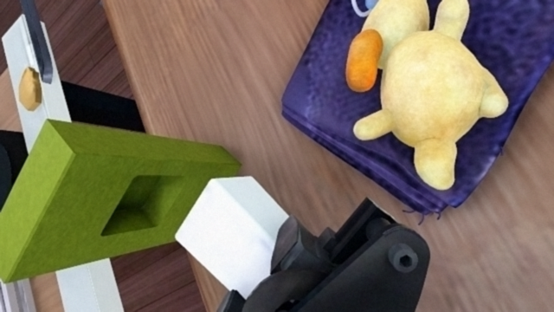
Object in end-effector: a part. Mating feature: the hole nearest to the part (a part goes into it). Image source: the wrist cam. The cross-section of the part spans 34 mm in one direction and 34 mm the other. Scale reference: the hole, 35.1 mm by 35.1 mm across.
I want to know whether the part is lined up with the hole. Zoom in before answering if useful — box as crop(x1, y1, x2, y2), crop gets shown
crop(50, 10, 330, 290)
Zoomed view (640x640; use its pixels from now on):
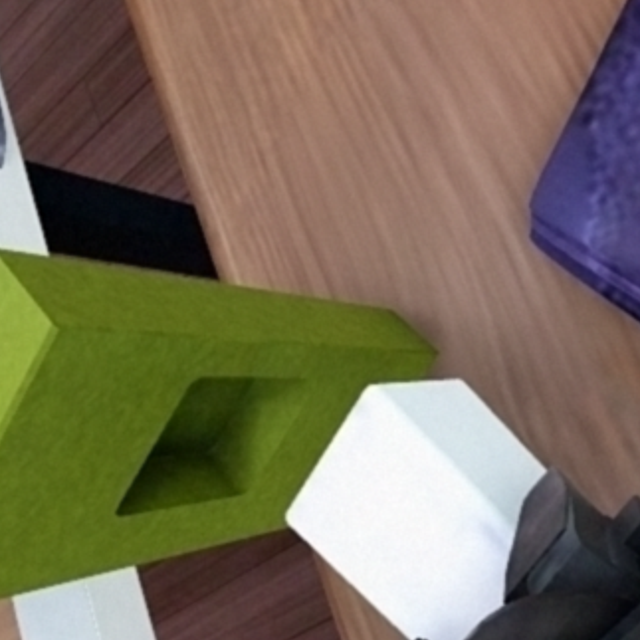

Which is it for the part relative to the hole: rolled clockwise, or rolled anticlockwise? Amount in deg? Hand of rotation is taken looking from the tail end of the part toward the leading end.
Anticlockwise, 2.0°

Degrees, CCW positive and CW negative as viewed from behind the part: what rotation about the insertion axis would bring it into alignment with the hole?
-2.0°

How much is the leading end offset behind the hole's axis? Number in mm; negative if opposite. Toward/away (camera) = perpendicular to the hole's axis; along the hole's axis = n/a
-1.7

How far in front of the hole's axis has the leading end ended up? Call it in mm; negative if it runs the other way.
1.7

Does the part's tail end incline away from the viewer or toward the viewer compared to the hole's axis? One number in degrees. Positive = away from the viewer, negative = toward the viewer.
1.0

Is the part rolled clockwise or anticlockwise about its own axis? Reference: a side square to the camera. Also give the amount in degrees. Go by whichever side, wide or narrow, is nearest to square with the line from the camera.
Anticlockwise, 29.8°

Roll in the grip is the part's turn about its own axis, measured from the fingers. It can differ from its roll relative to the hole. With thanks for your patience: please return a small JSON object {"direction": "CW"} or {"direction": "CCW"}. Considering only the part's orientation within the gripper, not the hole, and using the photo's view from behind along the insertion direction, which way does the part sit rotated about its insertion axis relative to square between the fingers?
{"direction": "CCW"}

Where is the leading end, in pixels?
[376, 442]

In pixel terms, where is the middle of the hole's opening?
[224, 442]

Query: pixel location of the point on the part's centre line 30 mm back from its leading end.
[476, 544]

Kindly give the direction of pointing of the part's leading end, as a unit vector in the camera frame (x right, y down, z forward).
[-0.71, -0.60, 0.36]

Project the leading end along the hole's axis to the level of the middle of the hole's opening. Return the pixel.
[305, 369]
